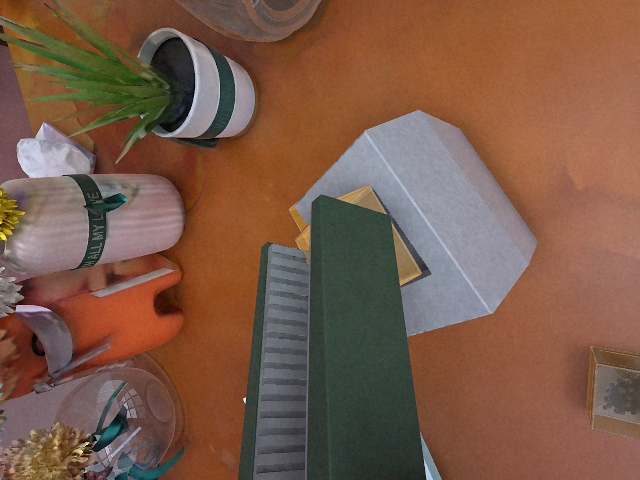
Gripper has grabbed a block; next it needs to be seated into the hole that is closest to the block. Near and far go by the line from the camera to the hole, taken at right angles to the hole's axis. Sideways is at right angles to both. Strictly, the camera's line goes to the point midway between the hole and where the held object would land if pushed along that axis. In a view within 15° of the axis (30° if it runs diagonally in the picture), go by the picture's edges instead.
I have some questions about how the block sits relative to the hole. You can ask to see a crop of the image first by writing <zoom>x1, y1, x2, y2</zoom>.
<zoom>260, 90, 510, 340</zoom>
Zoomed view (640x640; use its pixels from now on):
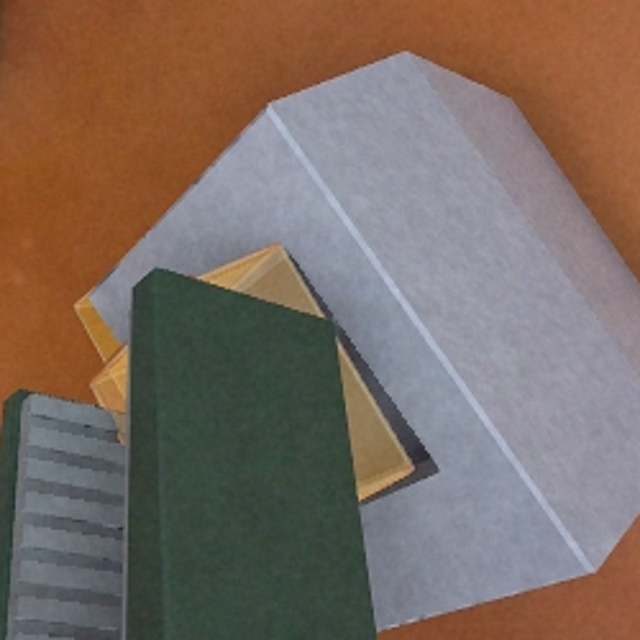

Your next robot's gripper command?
Swing the block's back end 9° down in the image, pivoting on its leading end. Turn it 3° clockwise, as seen from its back end. Shift the block 0.9 mm down in the image and 2.5 mm away from the camera. Then guide it straight in.

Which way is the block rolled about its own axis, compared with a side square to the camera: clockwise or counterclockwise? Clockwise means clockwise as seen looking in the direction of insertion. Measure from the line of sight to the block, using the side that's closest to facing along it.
Counterclockwise
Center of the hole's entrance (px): (286,404)
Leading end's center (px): (277,402)
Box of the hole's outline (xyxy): [160, 245, 441, 538]
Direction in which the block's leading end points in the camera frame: [0.75, -0.27, 0.60]
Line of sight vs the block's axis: 47°
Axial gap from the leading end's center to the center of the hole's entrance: 3.5 mm
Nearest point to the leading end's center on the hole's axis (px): (271,415)
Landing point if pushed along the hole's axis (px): (293,391)
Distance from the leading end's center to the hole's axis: 2.6 mm
